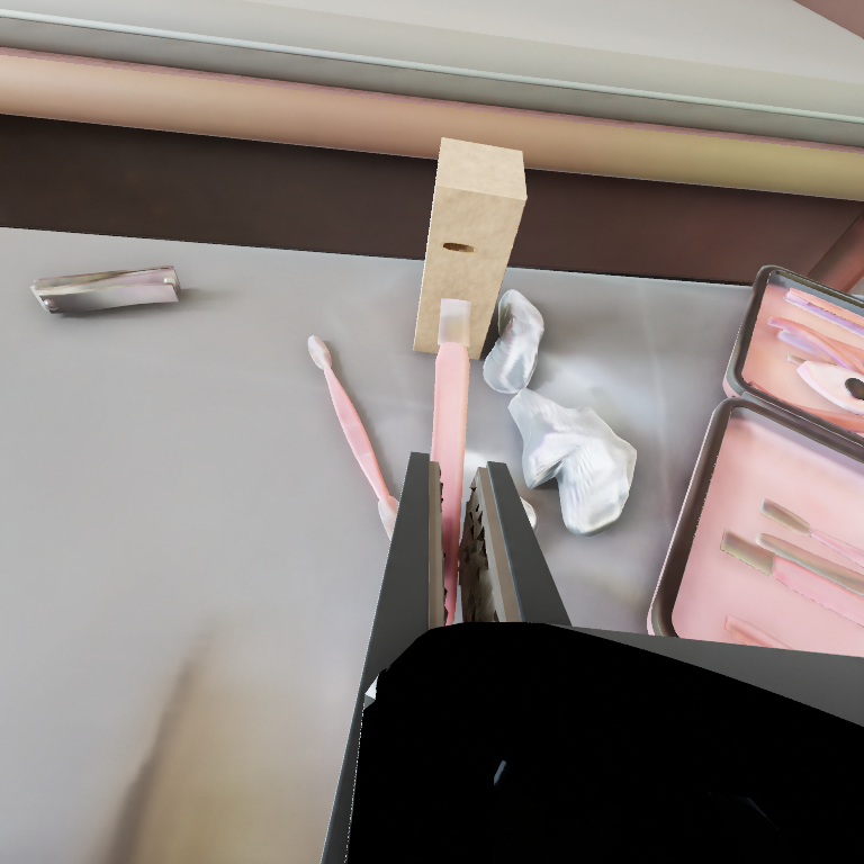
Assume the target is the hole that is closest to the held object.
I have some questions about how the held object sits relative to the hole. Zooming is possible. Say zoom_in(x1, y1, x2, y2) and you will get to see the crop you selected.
zoom_in(350, 190, 580, 420)
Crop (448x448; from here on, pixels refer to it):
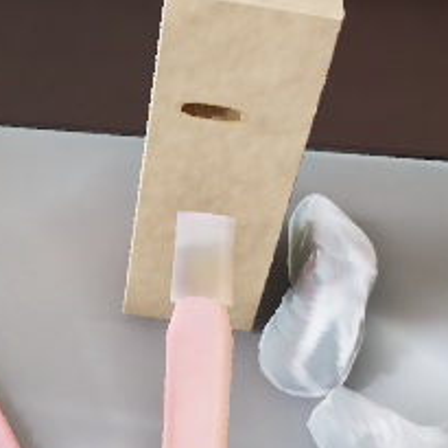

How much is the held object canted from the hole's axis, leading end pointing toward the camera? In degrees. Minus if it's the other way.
15

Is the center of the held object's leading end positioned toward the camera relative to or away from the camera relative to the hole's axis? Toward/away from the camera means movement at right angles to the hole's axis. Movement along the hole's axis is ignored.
Away

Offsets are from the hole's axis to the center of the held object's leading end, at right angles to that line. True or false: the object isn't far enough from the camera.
False

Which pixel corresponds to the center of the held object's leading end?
(206, 216)

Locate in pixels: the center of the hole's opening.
(212, 112)

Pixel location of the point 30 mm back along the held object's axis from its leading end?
(196, 404)

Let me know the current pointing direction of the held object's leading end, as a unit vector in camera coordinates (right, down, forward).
[0.06, -0.93, 0.37]

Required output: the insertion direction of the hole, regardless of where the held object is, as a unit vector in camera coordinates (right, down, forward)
[0.07, -0.80, 0.60]

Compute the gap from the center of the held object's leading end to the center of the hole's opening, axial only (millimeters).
21.6 mm

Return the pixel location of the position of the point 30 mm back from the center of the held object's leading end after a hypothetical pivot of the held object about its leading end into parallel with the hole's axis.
(197, 368)

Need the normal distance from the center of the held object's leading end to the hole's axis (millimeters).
3.1 mm
